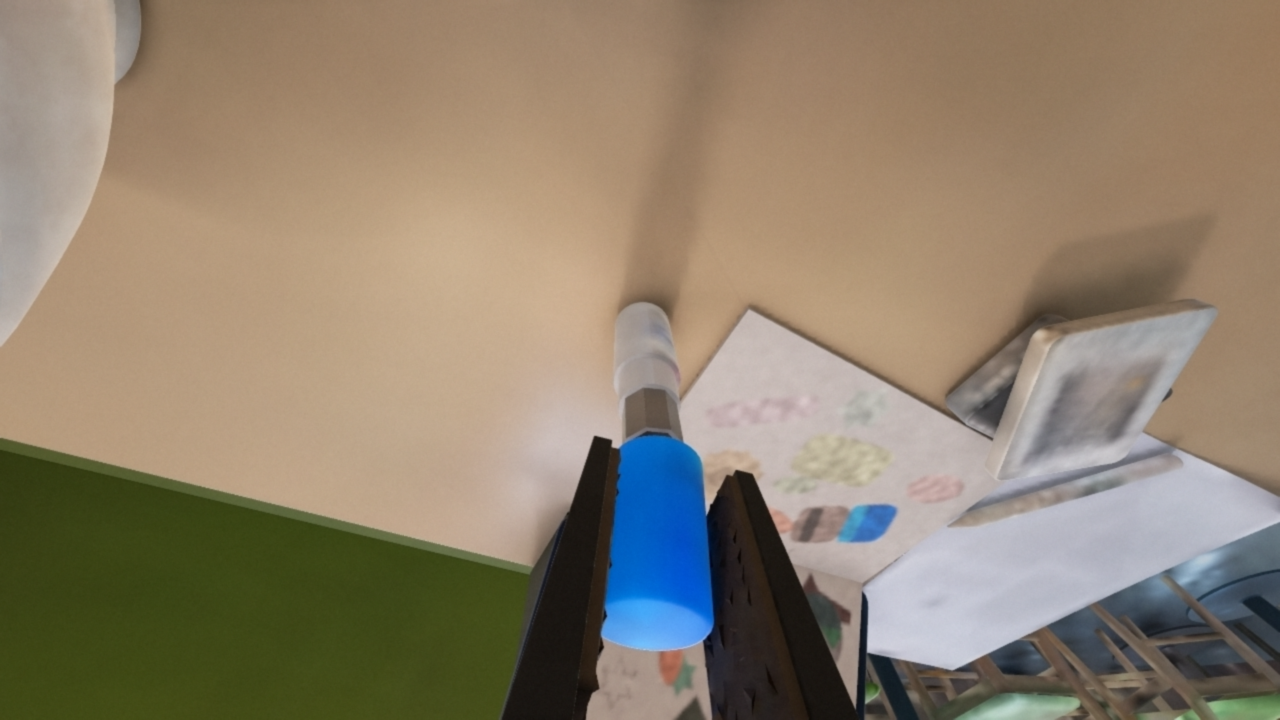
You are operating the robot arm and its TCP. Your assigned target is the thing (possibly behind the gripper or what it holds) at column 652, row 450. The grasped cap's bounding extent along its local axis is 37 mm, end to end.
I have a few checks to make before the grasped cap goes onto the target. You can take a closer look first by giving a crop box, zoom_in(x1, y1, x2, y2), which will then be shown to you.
zoom_in(490, 330, 880, 720)
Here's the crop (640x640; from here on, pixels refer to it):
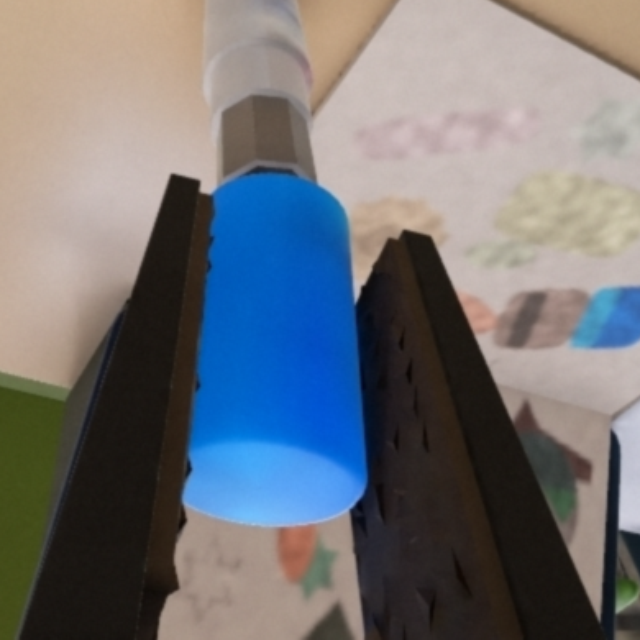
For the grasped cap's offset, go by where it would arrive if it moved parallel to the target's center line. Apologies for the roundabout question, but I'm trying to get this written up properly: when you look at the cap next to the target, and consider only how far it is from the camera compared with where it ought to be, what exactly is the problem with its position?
It's too close to the camera
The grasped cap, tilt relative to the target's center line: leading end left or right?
Right
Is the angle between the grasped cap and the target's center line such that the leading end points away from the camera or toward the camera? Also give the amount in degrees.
2 deg toward
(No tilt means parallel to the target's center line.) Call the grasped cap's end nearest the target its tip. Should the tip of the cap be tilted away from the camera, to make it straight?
Yes
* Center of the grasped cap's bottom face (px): [273, 225]
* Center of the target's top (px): [267, 197]
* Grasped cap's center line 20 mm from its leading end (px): [267, 343]
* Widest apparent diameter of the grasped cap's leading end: 150 px
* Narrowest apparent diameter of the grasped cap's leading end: 99 px
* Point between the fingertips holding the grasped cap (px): [276, 280]
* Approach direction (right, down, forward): [-0.04, -0.54, 0.84]
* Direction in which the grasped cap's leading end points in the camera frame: [0.07, -0.57, 0.82]
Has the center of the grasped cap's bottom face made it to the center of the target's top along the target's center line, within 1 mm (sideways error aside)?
No
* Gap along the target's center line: 13.3 mm
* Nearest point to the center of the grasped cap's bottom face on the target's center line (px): [272, 256]
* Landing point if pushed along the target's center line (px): [267, 167]
